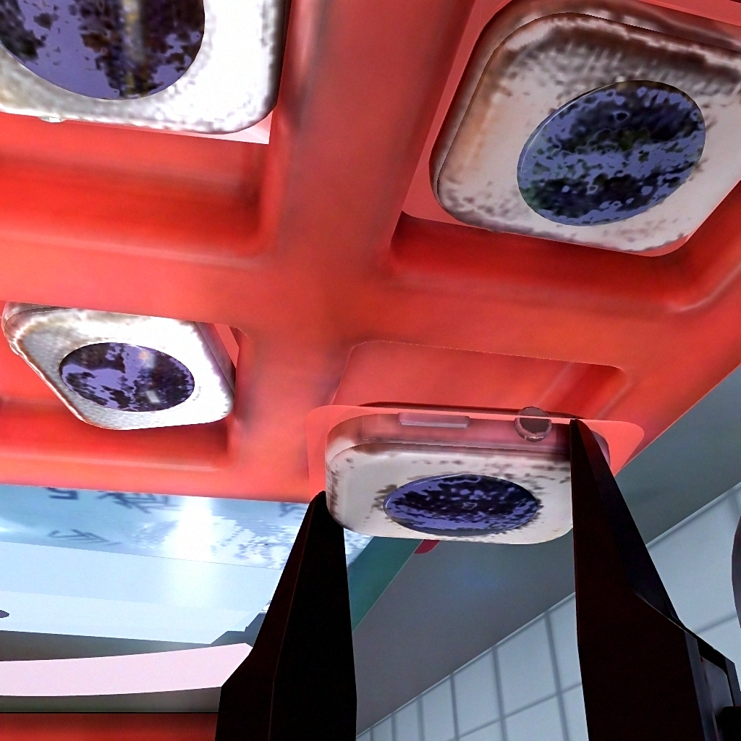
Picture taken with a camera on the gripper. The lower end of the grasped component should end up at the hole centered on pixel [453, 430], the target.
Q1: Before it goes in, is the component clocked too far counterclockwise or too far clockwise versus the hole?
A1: counterclockwise
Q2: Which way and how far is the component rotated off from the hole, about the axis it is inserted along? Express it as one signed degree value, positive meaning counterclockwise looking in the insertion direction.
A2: +11°
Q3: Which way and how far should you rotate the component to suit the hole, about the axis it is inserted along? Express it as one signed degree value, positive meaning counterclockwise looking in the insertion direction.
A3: -11°
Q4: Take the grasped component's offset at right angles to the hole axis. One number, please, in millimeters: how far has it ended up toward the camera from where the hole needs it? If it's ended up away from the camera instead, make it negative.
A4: +28 mm
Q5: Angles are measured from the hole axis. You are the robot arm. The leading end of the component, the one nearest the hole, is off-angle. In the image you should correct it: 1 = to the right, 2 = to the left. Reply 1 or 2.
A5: 2
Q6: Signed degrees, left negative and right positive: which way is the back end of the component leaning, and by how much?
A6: -4°
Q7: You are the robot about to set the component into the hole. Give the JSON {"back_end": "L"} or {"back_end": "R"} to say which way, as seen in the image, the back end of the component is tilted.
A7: {"back_end": "L"}
